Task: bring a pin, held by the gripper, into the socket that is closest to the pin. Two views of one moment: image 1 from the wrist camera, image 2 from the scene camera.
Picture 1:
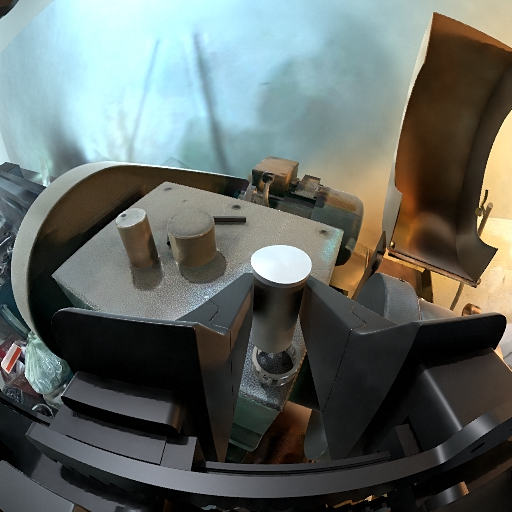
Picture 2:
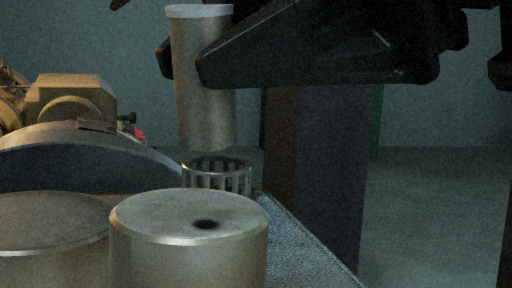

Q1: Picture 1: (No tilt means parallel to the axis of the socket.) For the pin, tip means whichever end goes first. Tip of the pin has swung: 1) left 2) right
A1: 2

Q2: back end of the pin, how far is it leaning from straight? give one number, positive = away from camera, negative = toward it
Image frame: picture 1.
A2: +7°

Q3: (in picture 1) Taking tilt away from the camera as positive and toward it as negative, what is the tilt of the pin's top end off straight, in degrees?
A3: +7°

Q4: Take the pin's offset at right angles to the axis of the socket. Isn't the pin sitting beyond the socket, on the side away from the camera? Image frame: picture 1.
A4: Yes

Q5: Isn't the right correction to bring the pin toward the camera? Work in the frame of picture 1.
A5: Yes

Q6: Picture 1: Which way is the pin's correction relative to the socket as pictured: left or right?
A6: Right

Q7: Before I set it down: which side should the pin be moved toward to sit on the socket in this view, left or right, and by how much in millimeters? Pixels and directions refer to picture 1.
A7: Right, 5 millimeters

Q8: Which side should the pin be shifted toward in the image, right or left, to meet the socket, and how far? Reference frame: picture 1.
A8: Right, 5 mm
